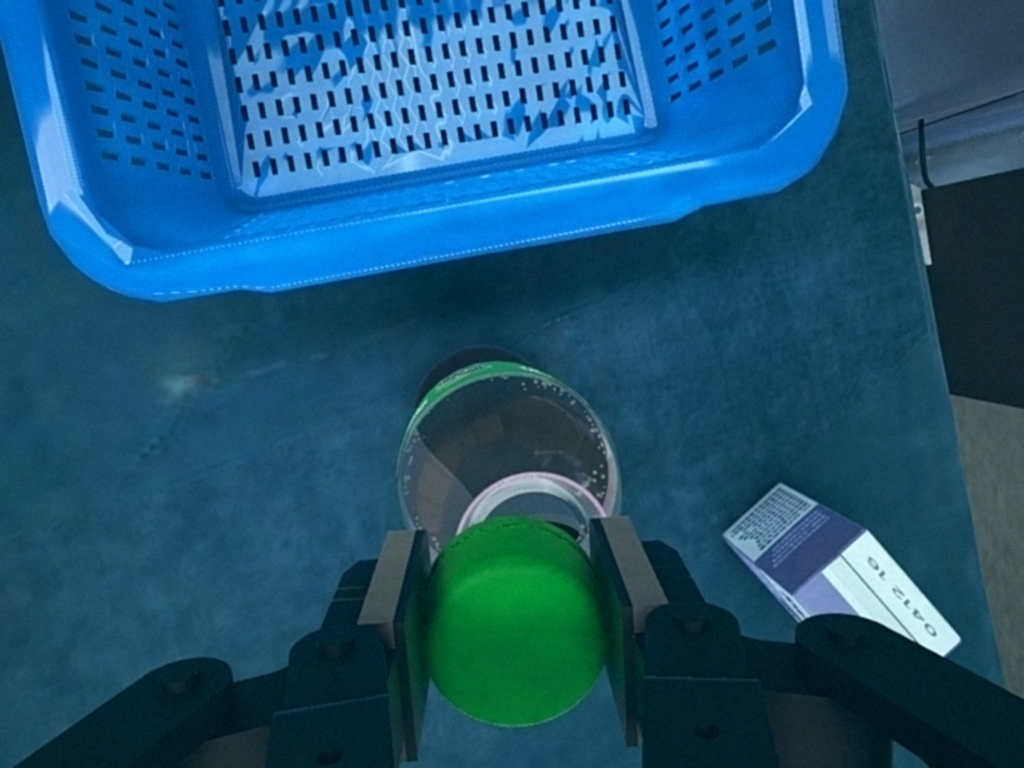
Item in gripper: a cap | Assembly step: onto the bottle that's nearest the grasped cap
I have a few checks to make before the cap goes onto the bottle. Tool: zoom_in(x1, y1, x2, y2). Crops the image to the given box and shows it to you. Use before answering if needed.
zoom_in(310, 378, 700, 768)
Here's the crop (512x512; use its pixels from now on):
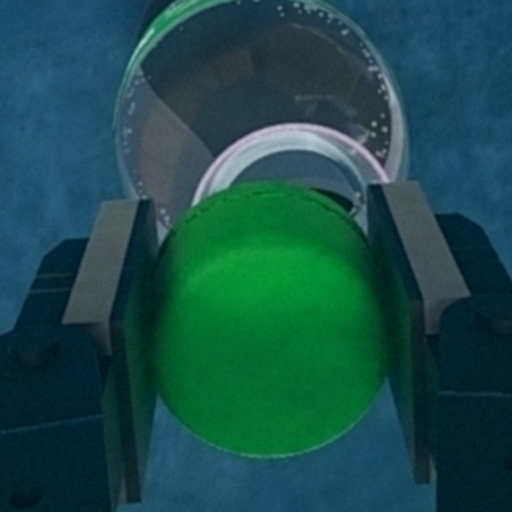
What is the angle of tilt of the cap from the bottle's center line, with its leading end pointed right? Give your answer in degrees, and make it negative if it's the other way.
5
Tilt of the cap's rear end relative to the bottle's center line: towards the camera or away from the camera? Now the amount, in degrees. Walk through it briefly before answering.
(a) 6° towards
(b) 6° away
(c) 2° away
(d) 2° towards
Leading end at (265, 288)
10 mm back along its center line: (268, 325)
If it were straight, that would be at (272, 316)
The difference has a component of 7.6 px away from the camera
At about 7.68 px/mm, that's 7.6 / 7.68 = 1.0 mm
Its rear end leans asin(1.0 / 10) = 6° that way, so its leading end points towards the camera
=> b
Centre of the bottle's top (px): (307, 262)
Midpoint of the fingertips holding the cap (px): (266, 276)
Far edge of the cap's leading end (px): (297, 386)
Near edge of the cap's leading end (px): (232, 185)
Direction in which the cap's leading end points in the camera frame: [-0.03, -0.22, 0.97]
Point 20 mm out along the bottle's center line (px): (327, 315)
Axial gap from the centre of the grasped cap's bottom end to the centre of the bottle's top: 9.0 mm
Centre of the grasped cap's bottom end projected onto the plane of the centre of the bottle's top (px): (260, 266)
